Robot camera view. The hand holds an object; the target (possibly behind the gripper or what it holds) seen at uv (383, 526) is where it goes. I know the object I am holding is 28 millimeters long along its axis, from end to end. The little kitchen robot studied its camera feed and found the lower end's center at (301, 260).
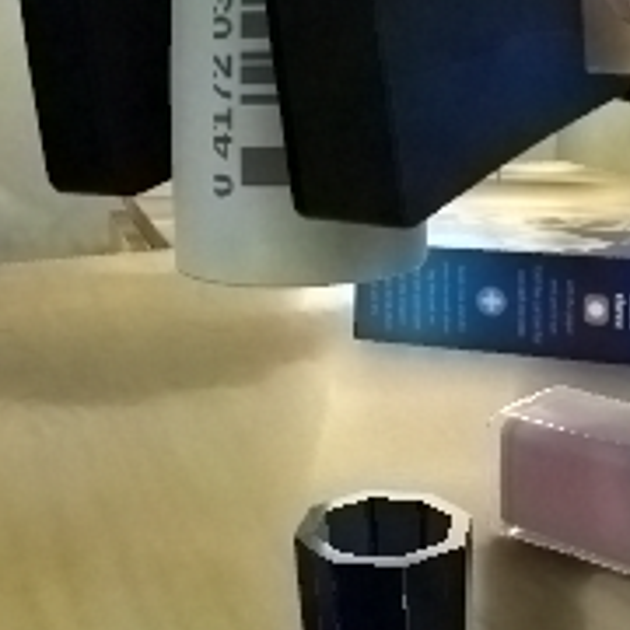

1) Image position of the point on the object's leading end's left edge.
(176, 264)

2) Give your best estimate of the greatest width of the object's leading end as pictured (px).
252 px

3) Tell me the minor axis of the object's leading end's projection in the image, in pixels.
53 px

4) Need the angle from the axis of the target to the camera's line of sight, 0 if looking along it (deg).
65°

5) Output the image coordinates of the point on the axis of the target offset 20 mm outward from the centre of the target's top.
(375, 262)

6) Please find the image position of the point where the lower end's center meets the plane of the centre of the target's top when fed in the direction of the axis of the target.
(314, 523)

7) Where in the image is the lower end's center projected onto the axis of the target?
(375, 261)

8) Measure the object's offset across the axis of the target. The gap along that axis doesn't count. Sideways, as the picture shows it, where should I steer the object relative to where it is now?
Further right
